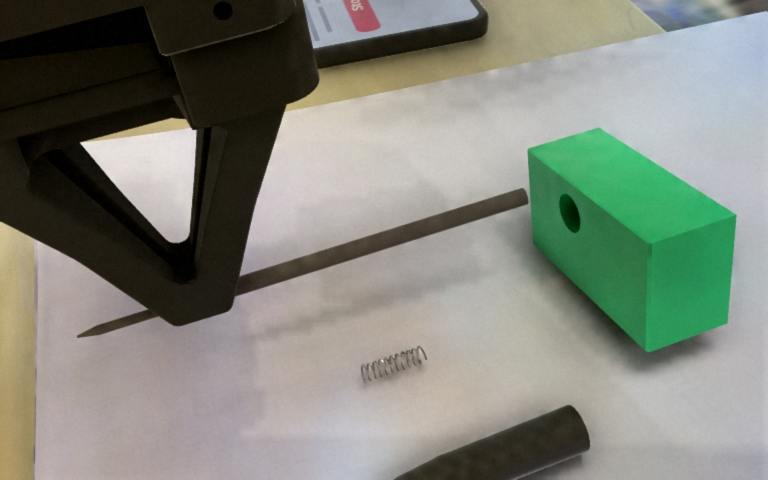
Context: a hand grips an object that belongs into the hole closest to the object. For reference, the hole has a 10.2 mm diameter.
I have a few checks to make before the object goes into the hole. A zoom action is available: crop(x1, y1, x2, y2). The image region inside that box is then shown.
crop(350, 110, 580, 340)
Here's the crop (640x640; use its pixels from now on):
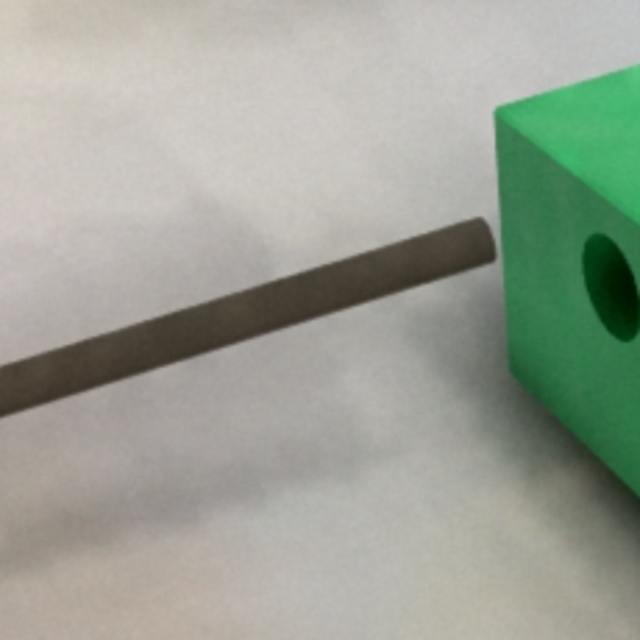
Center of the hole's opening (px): (611, 287)
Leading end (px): (486, 239)

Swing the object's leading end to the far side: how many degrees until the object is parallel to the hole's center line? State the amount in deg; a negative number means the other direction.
6

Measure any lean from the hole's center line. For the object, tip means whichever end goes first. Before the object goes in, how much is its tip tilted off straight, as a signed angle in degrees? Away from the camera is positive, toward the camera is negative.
-6°
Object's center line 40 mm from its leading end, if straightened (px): (66, 370)
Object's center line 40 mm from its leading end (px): (60, 373)
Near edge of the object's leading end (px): (493, 237)
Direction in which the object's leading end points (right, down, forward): [0.95, -0.30, 0.12]
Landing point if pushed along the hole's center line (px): (580, 210)
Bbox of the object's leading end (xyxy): [476, 216, 496, 262]

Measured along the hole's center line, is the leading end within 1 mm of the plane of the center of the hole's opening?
No
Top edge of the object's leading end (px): (479, 216)

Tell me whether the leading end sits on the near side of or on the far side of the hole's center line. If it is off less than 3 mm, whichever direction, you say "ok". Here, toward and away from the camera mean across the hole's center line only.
ok
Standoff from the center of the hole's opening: 9.4 mm

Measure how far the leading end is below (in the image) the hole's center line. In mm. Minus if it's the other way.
-7.4

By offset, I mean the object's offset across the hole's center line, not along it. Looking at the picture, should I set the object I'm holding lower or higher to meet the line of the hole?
lower
